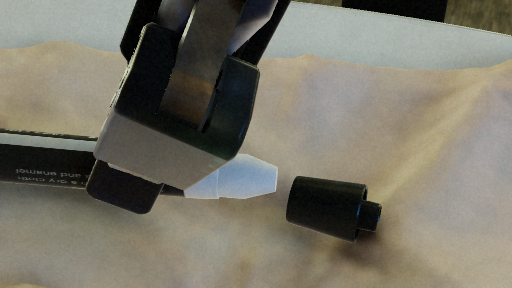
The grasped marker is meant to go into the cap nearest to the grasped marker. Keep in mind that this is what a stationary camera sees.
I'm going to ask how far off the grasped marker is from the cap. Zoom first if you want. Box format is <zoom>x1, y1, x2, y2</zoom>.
<zoom>180, 130, 300, 250</zoom>
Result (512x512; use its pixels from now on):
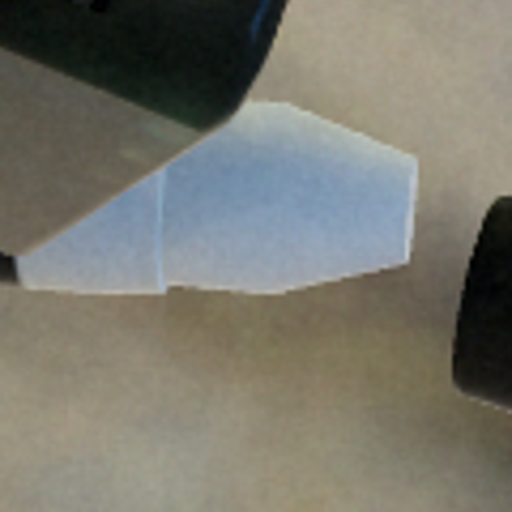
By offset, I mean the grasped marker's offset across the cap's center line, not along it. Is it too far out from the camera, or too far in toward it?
Too far in toward the camera, 8.7 mm.
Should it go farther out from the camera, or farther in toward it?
Farther out from the camera, 8.7 mm.
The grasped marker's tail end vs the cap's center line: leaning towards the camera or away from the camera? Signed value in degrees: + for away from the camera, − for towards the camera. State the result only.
-8
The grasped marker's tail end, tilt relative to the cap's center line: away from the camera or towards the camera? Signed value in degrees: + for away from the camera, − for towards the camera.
-8
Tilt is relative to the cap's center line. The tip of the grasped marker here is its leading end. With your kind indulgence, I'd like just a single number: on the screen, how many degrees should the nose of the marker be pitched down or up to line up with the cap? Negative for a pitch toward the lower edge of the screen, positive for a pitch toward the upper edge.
-7°
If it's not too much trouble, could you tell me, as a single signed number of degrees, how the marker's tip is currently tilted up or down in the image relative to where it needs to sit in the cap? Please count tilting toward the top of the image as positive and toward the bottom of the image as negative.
+7°
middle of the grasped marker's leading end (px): (411, 210)
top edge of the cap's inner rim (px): (500, 201)
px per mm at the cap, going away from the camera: 2.3
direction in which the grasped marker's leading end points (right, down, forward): [0.99, 0.08, -0.09]
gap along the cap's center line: 4.9 mm
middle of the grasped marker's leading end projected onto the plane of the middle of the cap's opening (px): (474, 224)
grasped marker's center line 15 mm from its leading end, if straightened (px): (222, 169)
